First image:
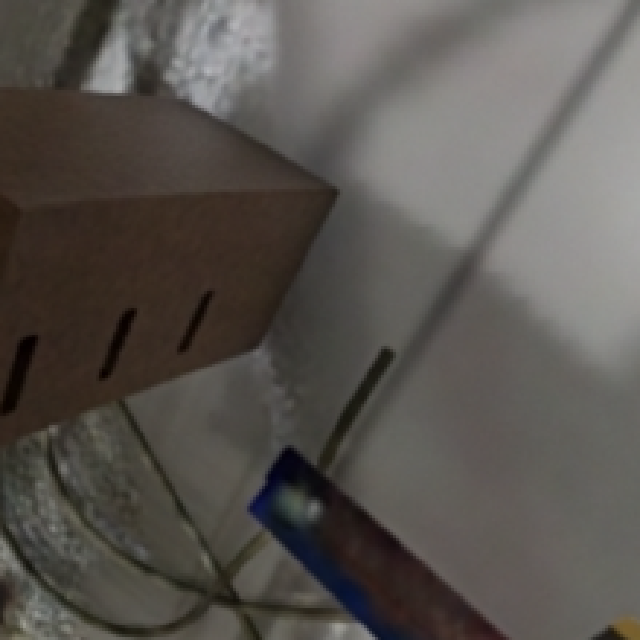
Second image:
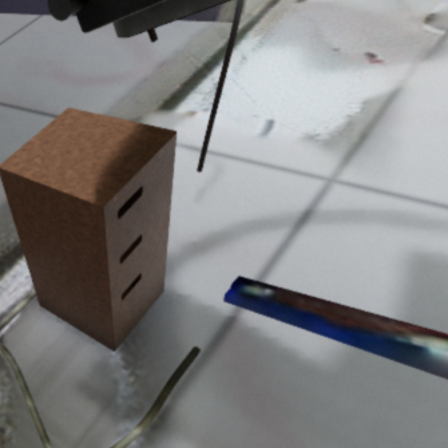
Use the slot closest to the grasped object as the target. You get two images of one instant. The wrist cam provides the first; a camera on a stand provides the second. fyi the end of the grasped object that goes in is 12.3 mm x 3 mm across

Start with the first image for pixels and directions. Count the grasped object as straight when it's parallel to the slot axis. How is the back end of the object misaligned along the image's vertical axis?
Tilted down

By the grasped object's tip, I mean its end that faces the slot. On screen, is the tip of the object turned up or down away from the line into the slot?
up

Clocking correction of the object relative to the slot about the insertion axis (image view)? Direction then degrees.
CCW 15 deg

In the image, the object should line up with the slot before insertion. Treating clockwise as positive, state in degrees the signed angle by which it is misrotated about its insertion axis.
+15°

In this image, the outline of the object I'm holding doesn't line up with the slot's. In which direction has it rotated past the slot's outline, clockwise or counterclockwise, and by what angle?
Clockwise, 15°.

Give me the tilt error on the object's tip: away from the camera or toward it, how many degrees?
Away from the camera, 8°

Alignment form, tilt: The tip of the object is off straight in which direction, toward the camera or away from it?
The tip is off straight by 8° away from the camera.

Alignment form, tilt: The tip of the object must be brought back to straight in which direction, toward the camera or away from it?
The tip must be brought back 8° toward the camera.

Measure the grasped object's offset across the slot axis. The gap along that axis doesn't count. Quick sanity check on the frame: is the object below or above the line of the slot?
Below

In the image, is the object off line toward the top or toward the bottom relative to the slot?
Toward the bottom

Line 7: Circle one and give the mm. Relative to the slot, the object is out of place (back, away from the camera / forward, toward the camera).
Forward, toward the camera, 1.7 mm

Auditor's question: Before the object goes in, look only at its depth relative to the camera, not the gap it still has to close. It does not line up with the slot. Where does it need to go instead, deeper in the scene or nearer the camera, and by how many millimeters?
Deeper in the scene, 1.7 mm
